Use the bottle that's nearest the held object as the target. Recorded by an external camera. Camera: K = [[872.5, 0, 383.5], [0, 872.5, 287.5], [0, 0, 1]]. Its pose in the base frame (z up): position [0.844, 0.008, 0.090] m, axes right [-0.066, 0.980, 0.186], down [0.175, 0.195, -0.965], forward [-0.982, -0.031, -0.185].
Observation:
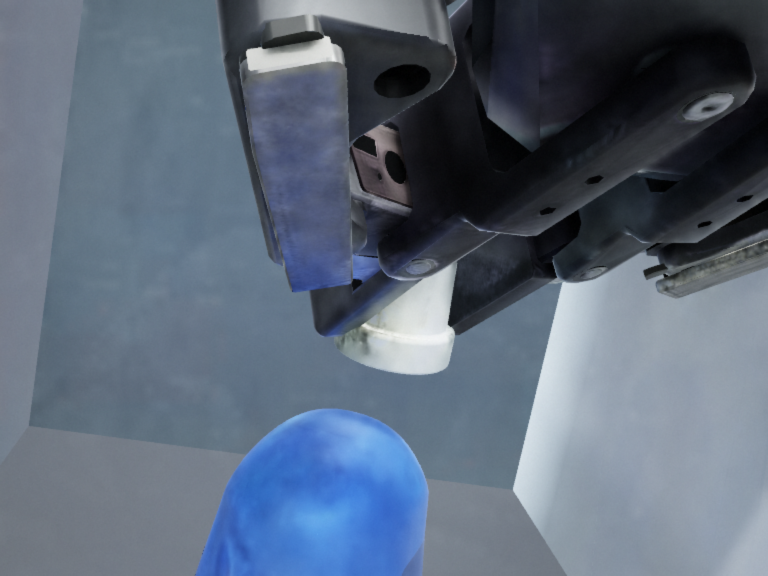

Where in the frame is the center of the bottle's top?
(342,418)
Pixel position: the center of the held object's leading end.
(391,351)
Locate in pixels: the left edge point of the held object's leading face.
(333,340)
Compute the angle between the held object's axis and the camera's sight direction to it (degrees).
71
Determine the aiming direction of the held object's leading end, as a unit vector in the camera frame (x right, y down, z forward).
[-0.19, 0.95, 0.26]
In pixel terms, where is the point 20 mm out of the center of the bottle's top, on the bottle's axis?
(359,326)
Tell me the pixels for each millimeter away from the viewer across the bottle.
1.6
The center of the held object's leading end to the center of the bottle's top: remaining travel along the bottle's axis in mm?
13.7 mm
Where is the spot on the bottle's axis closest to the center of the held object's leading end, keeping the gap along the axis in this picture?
(354,356)
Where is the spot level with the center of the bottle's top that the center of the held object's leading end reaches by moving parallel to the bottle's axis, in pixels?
(379,411)
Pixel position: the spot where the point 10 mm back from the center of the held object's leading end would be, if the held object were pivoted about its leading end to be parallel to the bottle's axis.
(399,307)
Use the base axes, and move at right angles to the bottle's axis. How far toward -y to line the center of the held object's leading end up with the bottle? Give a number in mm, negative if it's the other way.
7.3
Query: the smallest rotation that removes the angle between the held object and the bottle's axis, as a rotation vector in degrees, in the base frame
[1, -5, 0]
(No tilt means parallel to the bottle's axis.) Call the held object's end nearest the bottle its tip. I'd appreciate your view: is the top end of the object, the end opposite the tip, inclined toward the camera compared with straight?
Yes
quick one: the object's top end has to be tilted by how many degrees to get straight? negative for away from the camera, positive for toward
-5°
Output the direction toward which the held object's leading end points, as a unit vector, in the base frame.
[-0.08, -0.01, -1.00]
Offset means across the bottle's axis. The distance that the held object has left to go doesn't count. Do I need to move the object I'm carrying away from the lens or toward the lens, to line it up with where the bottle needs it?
I need to move it toward the lens.
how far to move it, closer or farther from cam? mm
closer, 9.0 mm
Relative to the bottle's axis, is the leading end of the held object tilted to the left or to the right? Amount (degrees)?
0°
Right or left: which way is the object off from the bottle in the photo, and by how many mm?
Right, 7.5 mm
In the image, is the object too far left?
No
